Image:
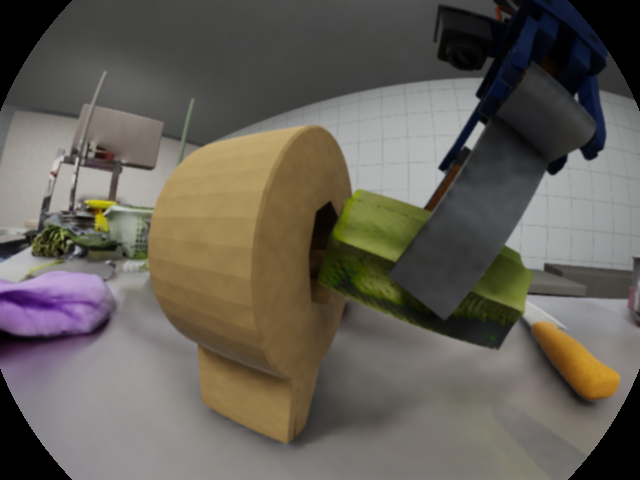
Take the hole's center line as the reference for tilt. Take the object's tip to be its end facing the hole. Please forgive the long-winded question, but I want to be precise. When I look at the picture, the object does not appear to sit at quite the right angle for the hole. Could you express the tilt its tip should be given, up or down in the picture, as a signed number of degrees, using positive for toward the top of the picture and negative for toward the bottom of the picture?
-16°
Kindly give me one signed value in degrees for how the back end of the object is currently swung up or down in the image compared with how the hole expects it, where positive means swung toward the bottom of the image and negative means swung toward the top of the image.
+16°
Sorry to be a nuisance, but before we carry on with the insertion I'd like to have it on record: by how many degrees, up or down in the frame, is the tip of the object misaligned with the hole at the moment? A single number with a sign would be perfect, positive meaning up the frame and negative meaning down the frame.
+16°
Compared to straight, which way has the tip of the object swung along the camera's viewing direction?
Toward the camera
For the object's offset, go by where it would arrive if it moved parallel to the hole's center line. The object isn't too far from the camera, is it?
No, it isn't.
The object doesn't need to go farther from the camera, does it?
Yes, it does.
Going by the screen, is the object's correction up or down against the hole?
The correction is down on the screen.
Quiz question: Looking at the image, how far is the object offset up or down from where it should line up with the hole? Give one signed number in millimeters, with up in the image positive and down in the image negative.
+6.7 mm
